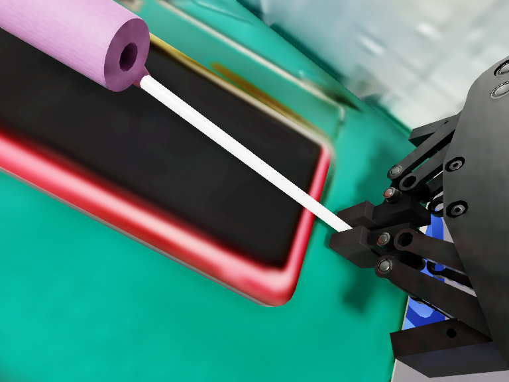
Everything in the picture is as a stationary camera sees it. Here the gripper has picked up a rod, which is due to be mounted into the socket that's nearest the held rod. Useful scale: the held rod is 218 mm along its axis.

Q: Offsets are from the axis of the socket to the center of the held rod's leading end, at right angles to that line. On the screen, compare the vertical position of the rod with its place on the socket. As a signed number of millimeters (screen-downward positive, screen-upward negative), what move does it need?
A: -3.7 mm

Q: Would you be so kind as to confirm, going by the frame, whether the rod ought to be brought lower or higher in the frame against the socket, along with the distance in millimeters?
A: Higher, 3.7 mm

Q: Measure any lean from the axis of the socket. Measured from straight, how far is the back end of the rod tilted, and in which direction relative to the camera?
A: 6.4°, away from the camera

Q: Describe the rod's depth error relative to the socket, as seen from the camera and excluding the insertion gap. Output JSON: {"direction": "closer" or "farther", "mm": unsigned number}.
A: {"direction": "farther", "mm": 7.3}

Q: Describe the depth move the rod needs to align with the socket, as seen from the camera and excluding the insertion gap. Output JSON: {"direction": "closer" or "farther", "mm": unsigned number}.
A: {"direction": "closer", "mm": 7.3}

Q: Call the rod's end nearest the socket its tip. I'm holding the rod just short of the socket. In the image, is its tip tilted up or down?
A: Up
